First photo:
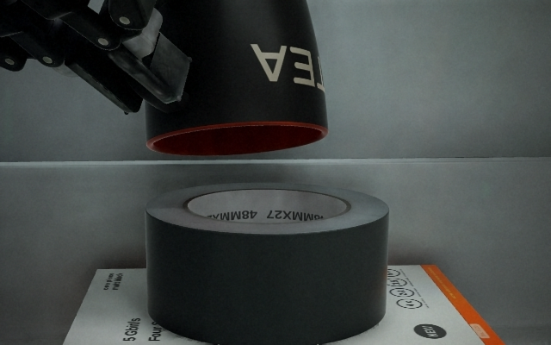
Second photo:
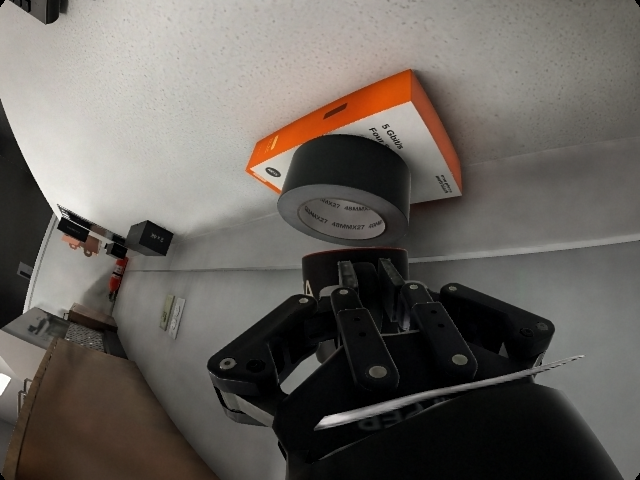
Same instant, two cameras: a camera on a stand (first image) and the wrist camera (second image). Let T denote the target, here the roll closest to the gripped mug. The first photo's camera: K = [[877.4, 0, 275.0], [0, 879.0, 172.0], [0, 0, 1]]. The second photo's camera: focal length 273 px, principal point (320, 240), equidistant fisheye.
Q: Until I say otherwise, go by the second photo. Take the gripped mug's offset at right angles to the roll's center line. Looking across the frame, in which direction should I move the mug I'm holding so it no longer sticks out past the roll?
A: To the left.
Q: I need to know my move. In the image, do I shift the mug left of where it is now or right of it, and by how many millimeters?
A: Left of it, 16.0 mm
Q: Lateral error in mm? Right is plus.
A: 16.0 mm
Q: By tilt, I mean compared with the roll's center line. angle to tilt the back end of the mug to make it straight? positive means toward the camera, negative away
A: +11°
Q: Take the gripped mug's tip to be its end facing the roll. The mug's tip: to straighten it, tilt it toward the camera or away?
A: Away, by 11°.
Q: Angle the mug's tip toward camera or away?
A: away
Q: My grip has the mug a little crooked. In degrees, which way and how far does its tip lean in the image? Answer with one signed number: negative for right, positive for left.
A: 14°
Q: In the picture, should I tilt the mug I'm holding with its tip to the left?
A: No
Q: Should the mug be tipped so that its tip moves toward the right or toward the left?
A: Its tip should move toward the right.
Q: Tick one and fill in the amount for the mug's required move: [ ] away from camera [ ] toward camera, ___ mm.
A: Away from camera, 1.9 mm
